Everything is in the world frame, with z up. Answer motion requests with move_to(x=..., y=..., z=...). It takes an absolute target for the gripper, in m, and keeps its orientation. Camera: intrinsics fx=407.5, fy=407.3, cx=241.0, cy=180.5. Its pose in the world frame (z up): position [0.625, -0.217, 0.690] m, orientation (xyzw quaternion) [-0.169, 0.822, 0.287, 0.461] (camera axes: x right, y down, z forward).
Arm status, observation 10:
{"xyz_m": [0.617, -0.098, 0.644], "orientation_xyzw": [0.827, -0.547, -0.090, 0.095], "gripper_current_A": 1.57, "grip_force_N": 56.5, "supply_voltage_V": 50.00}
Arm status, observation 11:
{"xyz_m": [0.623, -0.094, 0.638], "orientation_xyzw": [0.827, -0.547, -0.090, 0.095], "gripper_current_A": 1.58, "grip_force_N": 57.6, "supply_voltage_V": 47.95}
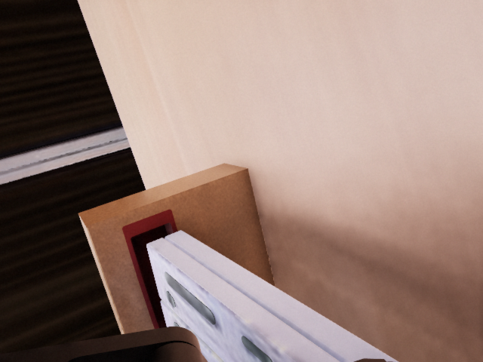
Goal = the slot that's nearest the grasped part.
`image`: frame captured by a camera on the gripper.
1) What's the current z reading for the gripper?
0.638 m

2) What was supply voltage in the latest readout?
47.95 V

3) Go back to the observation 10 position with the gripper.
move_to(x=0.617, y=-0.098, z=0.644)
